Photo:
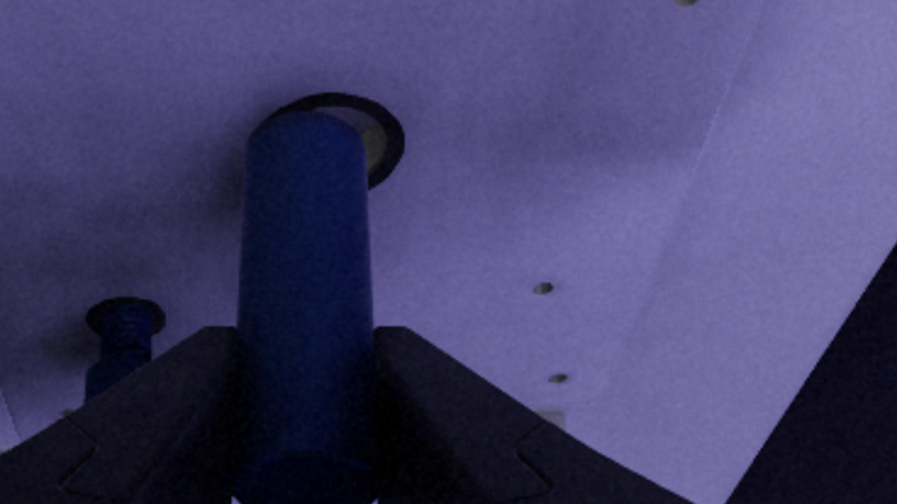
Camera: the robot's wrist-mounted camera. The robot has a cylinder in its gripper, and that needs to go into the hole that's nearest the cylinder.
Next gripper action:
Swing the cylinder's rear end 5° to the right, pivoting on its leading end. Shift the cylinder 3 mm to the right and 5 mm further from the camera. Then guide it straight in.
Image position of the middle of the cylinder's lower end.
[305, 151]
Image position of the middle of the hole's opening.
[326, 150]
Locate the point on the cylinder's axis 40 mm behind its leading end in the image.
[304, 413]
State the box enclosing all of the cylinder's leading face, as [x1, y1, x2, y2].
[245, 108, 365, 191]
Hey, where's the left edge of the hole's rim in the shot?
[264, 158]
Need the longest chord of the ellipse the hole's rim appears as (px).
123 px
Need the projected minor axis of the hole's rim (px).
83 px
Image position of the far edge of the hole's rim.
[331, 190]
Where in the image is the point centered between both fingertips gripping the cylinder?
[318, 352]
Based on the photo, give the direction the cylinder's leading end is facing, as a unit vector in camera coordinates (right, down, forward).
[0.02, -0.76, 0.65]
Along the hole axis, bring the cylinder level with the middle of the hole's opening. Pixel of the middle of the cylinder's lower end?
[302, 126]
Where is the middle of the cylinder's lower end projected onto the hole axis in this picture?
[329, 175]
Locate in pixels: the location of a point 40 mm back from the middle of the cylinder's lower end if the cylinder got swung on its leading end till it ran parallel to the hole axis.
[338, 414]
